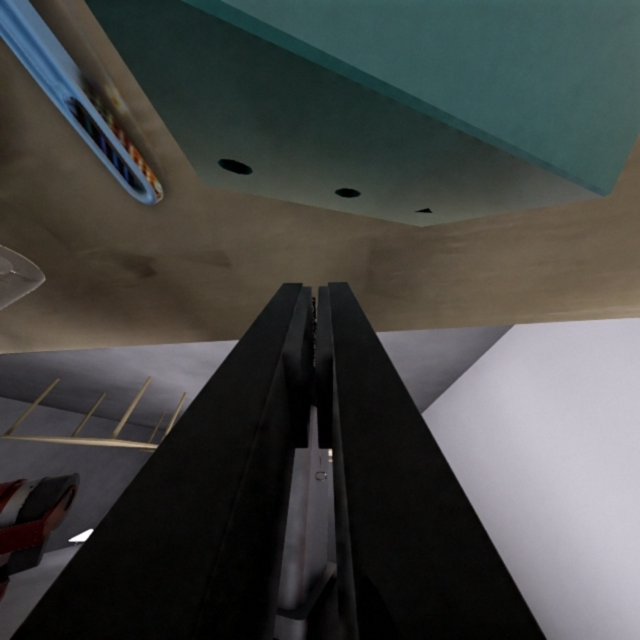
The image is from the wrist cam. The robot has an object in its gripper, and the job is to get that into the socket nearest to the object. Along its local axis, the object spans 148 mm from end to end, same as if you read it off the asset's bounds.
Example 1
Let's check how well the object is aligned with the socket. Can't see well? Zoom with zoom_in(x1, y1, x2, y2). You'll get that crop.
zoom_in(190, 100, 440, 350)
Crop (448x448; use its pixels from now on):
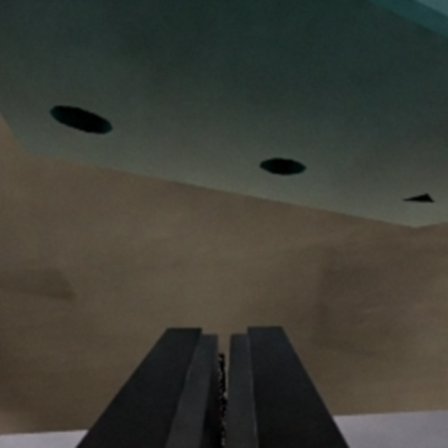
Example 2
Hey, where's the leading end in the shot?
(221, 353)
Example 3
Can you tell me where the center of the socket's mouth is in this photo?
(282, 167)
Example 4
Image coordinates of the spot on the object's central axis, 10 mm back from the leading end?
(223, 399)
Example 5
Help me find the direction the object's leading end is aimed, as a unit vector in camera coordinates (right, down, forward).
[-0.02, -0.85, -0.53]
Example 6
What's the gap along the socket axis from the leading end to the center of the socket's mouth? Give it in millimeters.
30.3 mm
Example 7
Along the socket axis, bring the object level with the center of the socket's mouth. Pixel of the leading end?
(236, 161)
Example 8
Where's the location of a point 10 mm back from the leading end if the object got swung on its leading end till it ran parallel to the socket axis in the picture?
(218, 404)
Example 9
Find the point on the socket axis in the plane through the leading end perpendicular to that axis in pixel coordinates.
(261, 356)
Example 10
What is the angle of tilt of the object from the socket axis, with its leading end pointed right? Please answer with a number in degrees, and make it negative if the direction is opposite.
-5
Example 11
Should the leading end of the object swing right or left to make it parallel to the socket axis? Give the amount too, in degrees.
5° right
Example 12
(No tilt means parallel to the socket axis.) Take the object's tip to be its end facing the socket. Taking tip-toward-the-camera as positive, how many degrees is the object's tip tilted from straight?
15 degrees
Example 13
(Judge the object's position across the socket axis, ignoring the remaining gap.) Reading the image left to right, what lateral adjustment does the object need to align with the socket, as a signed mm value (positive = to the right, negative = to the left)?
+7.3 mm
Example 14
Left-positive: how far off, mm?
7.3 mm
